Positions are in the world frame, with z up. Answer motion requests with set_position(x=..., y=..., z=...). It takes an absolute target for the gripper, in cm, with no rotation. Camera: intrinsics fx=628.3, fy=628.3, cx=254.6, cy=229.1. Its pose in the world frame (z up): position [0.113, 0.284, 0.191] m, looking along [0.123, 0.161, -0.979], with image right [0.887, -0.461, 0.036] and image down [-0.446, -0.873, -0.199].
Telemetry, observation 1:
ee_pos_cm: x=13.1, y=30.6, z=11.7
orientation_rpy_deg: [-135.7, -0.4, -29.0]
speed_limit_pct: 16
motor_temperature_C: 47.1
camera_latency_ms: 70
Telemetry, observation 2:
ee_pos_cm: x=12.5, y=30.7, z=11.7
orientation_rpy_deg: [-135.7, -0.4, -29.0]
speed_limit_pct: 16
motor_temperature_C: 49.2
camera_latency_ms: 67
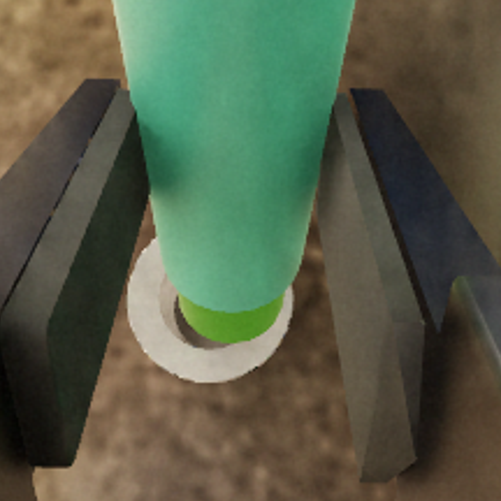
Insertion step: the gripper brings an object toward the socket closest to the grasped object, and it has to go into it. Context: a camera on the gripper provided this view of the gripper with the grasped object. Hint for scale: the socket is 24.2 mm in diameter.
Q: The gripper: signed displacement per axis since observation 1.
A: x=-0.6, y=0.1, z=0.0
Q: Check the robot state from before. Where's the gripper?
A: x=12.5, y=30.7, z=11.7
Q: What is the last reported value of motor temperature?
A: 49.2 C
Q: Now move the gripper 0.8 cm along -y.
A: set_position(x=12.5, y=29.9, z=11.7)
